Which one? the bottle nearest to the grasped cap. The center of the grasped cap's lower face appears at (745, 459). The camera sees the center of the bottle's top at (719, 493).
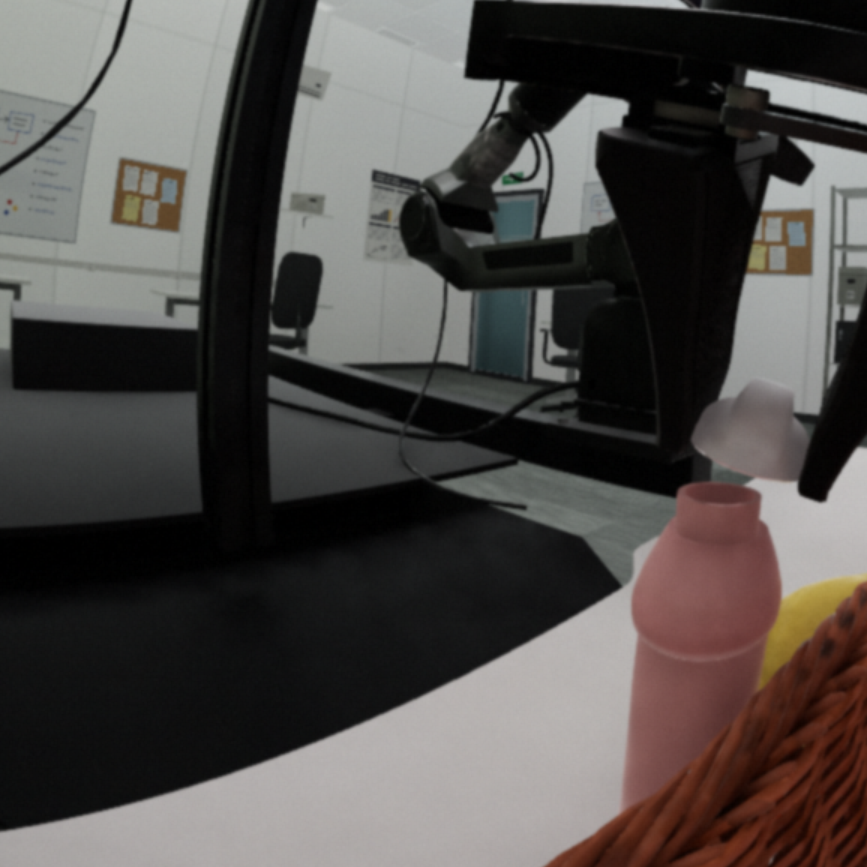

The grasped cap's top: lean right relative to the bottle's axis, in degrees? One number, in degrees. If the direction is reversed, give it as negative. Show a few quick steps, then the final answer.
Leading end at (745, 459)
10 mm back along its center line: (760, 420)
If it were straight, that would be at (748, 418)
The difference has a component of 11.7 px right
At about 4.28 px/mm, that's 11.7 / 4.28 = 2.7 mm
Its top leans asin(2.7 / 10) = 16° that way, so its leading end points left
Answer: +16
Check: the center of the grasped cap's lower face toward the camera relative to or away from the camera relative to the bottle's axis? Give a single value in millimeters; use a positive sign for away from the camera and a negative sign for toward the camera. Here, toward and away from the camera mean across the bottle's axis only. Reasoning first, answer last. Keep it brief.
Leading end at (745, 459), bottle at (719, 493)
Gap along the axis ≈ 6.6 mm
Pushed straight on, it lands at (743, 486)
Its miss has a component of 8.8 px away from the camera
Scale that way ≈ 1.19 px/mm
Offset = 8.8 / 1.19 = 7.4 mm
Answer: +7.4
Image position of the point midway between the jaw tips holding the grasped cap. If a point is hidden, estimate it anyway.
(751, 450)
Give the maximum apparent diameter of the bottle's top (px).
84 px
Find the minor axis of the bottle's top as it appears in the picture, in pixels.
24 px
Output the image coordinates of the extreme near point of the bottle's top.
(717, 506)
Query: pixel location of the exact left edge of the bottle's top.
(677, 490)
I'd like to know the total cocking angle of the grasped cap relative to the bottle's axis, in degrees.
16°
